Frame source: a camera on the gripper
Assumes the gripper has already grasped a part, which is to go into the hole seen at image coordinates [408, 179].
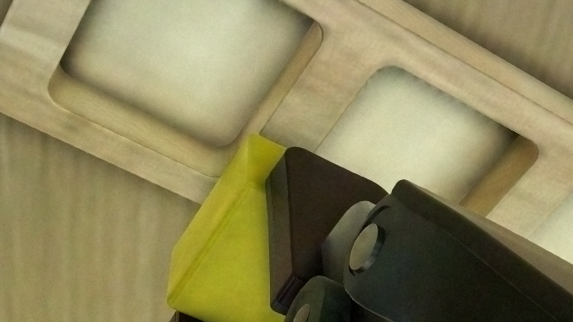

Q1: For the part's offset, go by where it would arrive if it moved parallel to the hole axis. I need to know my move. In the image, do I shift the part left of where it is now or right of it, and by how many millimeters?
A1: Right of it, 26 mm
